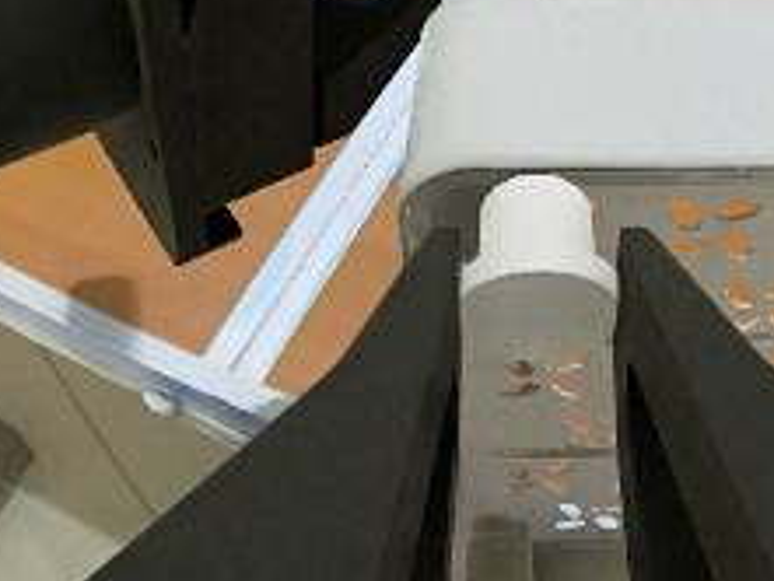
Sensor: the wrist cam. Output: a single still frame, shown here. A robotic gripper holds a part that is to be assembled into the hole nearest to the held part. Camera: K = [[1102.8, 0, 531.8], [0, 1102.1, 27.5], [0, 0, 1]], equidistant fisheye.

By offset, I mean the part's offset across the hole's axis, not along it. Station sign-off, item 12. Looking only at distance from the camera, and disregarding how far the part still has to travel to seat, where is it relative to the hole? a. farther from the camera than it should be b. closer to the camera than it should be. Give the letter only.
b
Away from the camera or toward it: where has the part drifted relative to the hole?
Toward it
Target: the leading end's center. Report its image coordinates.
(535, 207)
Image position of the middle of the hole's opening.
(481, 222)
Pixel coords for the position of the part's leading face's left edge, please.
(480, 207)
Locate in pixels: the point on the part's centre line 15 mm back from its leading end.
(538, 313)
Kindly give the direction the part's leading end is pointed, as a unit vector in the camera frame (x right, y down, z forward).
[-0.01, -0.67, 0.75]
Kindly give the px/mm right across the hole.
8.1
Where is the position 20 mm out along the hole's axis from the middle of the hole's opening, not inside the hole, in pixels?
(479, 359)
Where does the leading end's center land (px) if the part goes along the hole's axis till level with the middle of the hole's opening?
(535, 190)
